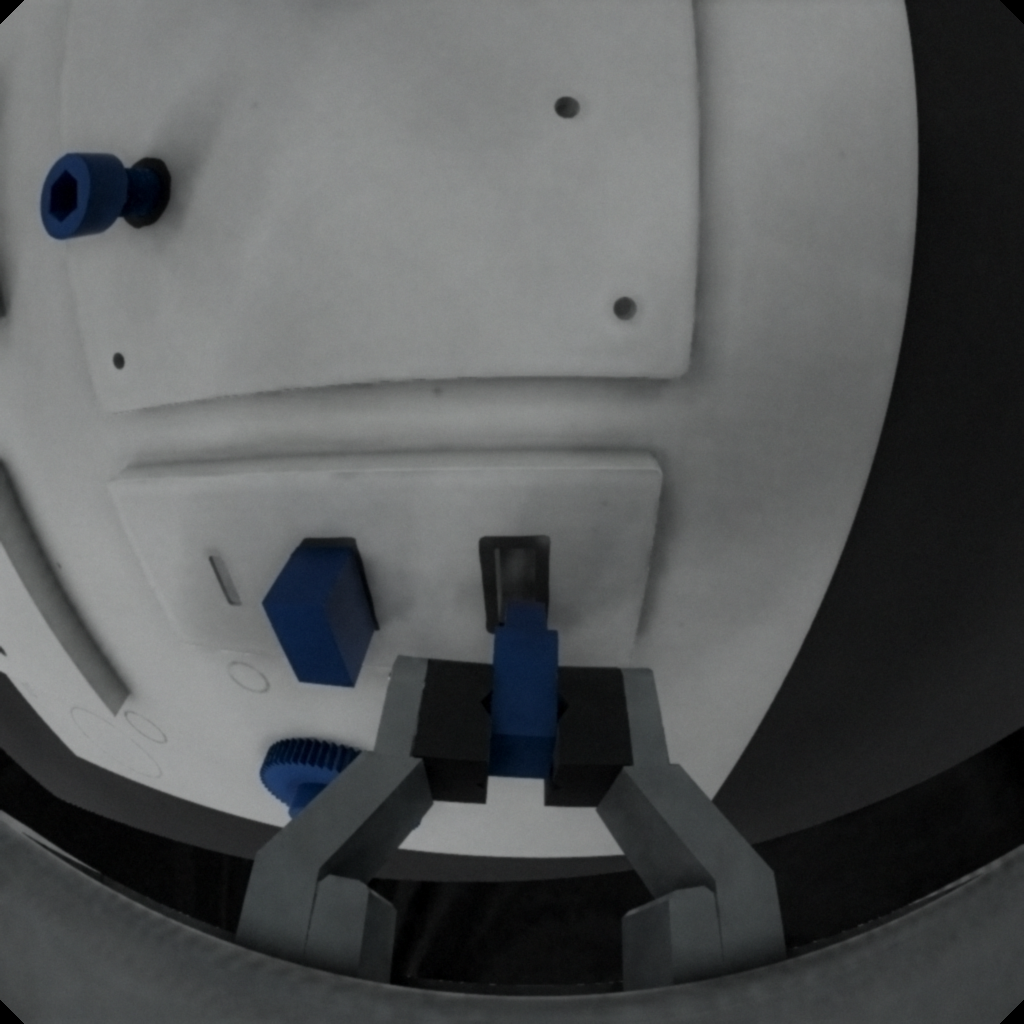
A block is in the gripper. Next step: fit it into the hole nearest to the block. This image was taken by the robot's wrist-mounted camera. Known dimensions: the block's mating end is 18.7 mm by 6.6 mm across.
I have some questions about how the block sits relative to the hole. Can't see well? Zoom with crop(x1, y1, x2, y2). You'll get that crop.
crop(380, 480, 770, 870)
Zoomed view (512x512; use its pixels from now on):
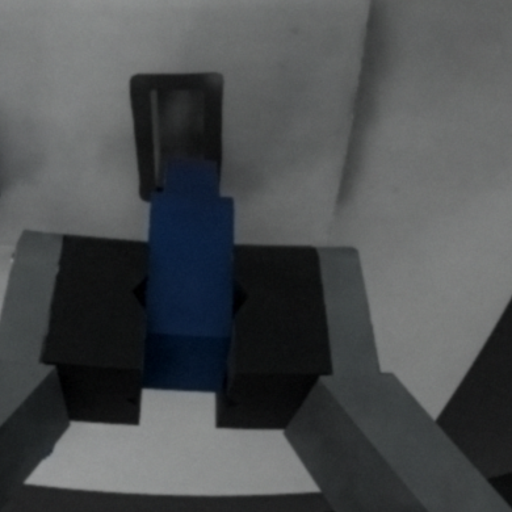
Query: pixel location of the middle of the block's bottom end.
(185, 215)
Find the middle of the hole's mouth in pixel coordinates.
(178, 144)
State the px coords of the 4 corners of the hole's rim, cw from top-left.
(149, 89), (204, 89), (204, 192), (155, 191)
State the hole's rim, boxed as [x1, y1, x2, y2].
[149, 89, 204, 192]
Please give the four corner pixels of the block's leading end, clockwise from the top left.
(166, 157), (216, 160), (203, 265), (158, 262)
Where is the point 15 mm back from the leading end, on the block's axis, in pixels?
(184, 290)
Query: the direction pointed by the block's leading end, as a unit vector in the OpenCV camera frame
[0.02, -0.38, 0.92]
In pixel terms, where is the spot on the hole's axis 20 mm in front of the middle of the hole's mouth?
(173, 251)
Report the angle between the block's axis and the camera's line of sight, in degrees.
38
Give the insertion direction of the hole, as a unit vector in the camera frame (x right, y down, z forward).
[0.04, -0.52, 0.85]
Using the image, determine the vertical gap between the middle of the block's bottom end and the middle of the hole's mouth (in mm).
8.9
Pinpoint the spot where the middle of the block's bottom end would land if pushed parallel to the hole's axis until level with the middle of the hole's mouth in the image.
(187, 171)
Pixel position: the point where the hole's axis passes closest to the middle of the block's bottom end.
(176, 187)
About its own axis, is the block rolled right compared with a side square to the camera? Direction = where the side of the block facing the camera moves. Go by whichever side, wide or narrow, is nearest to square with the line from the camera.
Yes
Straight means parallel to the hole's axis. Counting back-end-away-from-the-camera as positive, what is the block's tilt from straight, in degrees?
-9 degrees
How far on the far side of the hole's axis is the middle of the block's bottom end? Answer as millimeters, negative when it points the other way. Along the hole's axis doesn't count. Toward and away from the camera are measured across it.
+5.3
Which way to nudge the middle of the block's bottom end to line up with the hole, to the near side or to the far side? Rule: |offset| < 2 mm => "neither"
Near side
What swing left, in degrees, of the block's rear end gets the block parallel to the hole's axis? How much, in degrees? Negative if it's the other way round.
+1
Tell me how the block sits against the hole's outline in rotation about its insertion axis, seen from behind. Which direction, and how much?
Clockwise, 5 degrees
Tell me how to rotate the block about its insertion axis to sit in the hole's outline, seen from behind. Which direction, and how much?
Counterclockwise, 5 degrees
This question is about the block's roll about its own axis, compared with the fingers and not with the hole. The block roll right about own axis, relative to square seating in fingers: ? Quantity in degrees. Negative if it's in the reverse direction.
0
